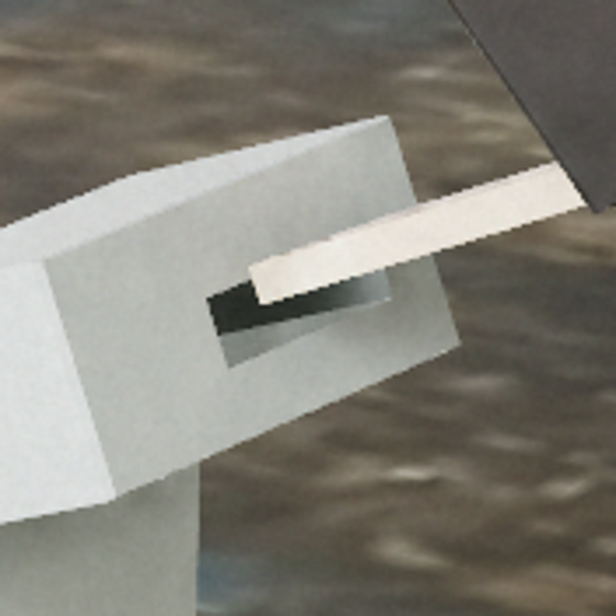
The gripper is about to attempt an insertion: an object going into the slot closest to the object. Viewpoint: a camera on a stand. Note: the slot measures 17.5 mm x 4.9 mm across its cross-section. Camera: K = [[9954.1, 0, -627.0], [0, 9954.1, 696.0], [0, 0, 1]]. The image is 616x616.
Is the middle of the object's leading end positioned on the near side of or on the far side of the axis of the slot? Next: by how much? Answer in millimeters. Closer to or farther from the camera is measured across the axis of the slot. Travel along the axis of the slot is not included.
2 mm to the far side
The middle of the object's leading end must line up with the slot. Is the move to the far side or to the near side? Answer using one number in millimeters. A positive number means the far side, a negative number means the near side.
-2
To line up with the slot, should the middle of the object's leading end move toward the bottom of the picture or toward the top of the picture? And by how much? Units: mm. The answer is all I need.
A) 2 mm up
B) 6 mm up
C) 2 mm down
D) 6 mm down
C
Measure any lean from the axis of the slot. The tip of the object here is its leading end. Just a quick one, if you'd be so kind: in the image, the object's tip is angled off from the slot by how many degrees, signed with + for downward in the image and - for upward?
+3.5°
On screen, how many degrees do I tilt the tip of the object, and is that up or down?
3.5°, up
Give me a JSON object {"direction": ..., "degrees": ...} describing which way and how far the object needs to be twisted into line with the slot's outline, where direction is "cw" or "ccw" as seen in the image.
{"direction": "ccw", "degrees": 2.0}
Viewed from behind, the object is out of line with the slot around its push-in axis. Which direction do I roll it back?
Counterclockwise
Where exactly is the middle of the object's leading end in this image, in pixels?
x=326, y=259
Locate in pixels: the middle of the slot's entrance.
x=300, y=298
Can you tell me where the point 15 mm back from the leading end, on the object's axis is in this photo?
x=489, y=208
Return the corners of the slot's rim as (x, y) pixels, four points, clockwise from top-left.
x=205, y=298, x=371, y=228, x=393, y=297, x=227, y=369
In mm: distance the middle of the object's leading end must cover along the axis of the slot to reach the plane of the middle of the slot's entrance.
2 mm
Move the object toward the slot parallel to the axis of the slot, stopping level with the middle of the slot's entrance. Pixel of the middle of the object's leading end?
x=308, y=263
